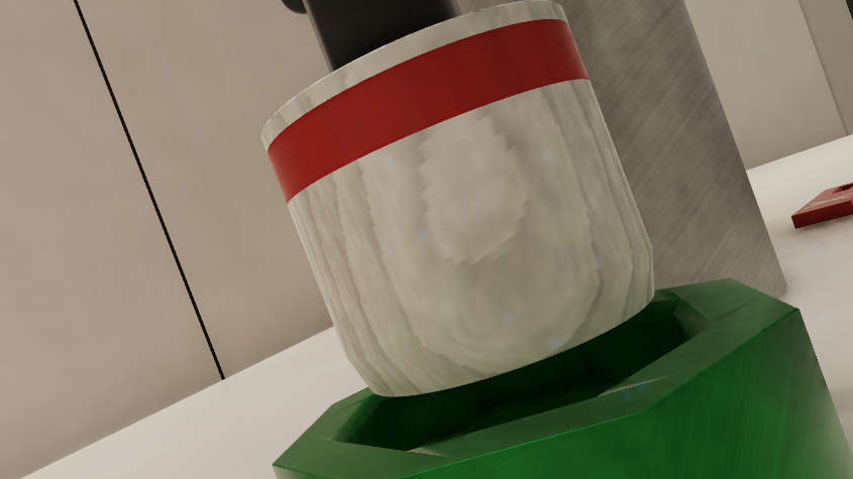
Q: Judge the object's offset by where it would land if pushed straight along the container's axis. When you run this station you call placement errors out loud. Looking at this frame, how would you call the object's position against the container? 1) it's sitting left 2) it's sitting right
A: 2

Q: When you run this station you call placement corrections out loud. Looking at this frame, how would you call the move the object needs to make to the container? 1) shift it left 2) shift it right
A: 1

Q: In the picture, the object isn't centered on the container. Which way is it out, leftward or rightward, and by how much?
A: Rightward, 1.2 mm

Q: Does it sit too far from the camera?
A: Yes.

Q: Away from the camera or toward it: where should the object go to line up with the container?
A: Toward it

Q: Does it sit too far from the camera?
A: Yes.
